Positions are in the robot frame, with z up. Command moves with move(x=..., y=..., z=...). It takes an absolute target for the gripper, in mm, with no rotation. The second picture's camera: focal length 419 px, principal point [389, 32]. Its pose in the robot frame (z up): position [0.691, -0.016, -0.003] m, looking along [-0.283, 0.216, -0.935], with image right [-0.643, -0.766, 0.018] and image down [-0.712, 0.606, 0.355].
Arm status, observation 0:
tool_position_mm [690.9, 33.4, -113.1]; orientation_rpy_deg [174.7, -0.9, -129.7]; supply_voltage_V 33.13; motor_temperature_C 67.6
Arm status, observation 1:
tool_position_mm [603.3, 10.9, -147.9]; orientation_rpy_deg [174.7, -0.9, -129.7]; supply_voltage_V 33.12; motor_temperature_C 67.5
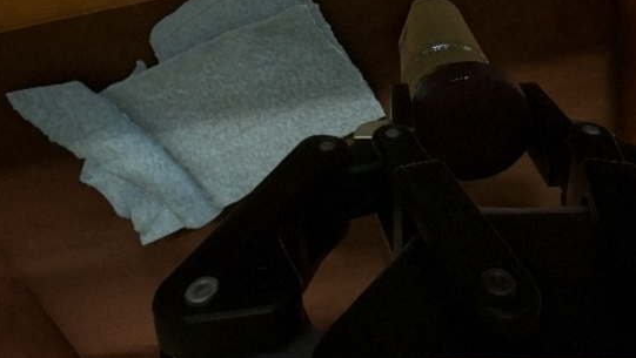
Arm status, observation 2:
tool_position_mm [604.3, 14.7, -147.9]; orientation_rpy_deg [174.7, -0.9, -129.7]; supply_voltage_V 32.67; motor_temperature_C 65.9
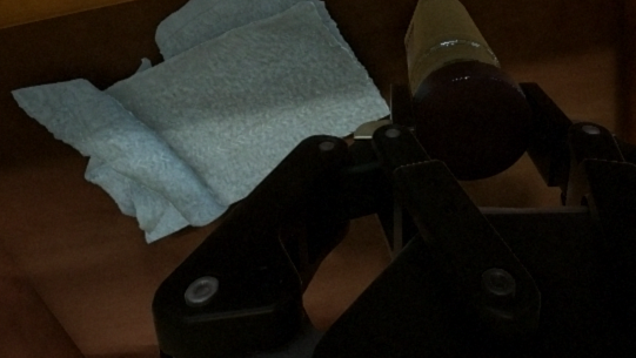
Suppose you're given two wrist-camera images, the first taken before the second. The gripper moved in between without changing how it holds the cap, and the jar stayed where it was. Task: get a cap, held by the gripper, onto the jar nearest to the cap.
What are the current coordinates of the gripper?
[604.3, 14.7, -147.9]
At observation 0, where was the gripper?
[690.9, 33.4, -113.1]
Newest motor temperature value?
65.9 C
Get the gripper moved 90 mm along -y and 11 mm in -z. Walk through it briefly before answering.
Now at [604.3, 14.7, -147.9]
Move by [0.0, -90.0, -11.0]
x: 604.3 + 0.0 = 604.3
y: 14.7 - 90.0 = -75.3
z: -147.9 - 11.0 = -158.9
Final answer: move(x=604.3, y=-75.3, z=-158.9)
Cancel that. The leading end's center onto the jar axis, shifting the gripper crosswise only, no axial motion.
move(x=600.1, y=15.4, z=-147.9)
